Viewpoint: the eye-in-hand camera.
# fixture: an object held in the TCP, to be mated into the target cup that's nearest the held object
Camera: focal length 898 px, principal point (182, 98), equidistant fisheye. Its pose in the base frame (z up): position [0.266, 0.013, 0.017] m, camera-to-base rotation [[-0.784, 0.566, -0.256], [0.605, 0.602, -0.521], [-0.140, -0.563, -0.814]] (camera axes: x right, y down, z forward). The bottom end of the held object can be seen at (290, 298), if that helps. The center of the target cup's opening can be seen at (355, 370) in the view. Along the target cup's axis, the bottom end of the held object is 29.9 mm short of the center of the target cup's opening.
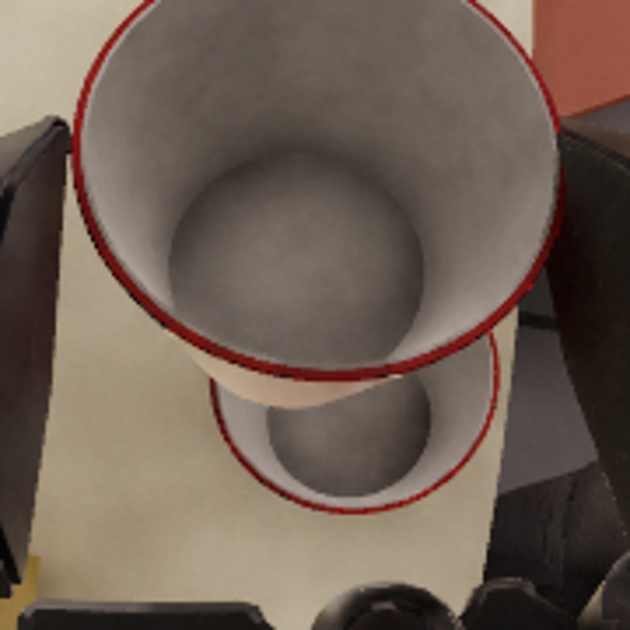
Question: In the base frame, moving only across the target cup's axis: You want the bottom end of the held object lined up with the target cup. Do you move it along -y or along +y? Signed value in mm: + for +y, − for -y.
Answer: 9
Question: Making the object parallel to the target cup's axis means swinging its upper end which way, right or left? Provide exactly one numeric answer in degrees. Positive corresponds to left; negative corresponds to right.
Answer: 6
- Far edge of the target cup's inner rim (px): (354, 246)
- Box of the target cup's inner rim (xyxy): [218, 246, 489, 505]
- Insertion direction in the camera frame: [0.14, 0.56, 0.81]
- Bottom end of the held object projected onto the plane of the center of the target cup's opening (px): (295, 357)
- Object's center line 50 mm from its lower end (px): (325, 132)
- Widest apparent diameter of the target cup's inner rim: 272 px
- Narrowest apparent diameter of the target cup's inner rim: 257 px
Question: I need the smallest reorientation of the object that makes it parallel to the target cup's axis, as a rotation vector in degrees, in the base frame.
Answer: [5, 4, 0]
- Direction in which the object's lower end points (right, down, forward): [0.03, 0.55, 0.84]
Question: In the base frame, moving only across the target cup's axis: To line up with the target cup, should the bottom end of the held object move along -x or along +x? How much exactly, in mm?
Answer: -x, 6 mm
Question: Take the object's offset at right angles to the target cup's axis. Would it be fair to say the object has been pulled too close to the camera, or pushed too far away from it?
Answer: pushed
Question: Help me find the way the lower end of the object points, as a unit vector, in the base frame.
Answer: [0.07, -0.09, -0.99]
